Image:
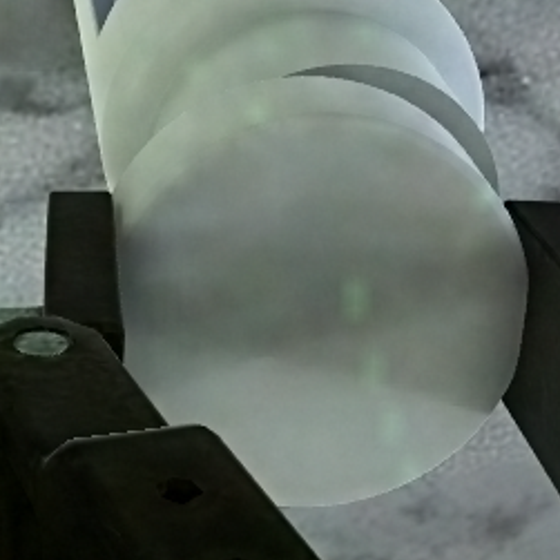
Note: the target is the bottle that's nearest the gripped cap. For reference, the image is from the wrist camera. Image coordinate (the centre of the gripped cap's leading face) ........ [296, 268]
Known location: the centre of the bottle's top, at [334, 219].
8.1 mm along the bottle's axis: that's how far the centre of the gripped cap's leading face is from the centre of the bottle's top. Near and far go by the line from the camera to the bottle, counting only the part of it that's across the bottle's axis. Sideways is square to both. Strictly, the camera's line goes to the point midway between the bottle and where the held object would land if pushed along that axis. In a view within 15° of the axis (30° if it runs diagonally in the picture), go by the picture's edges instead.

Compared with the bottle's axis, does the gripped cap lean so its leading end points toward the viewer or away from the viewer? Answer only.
away

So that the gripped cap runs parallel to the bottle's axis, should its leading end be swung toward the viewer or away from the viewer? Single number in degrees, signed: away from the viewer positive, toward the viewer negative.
-6

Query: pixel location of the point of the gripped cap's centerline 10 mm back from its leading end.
[310, 307]

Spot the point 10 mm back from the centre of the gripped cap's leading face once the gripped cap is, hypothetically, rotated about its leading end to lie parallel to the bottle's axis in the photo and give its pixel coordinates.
[314, 315]

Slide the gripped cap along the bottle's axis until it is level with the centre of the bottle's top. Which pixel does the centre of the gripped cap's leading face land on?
[282, 234]
